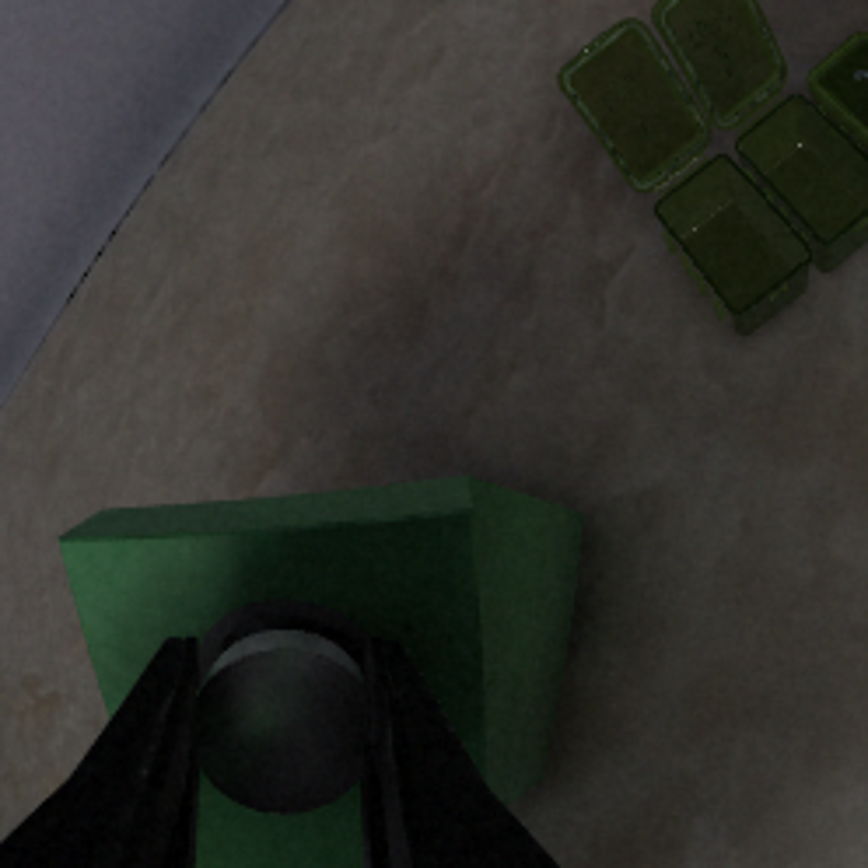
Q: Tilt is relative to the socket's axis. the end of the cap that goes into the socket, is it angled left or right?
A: left
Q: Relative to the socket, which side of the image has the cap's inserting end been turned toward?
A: Left
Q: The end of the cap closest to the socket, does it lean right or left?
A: It leans left.
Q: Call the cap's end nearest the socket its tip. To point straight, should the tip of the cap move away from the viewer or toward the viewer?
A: toward
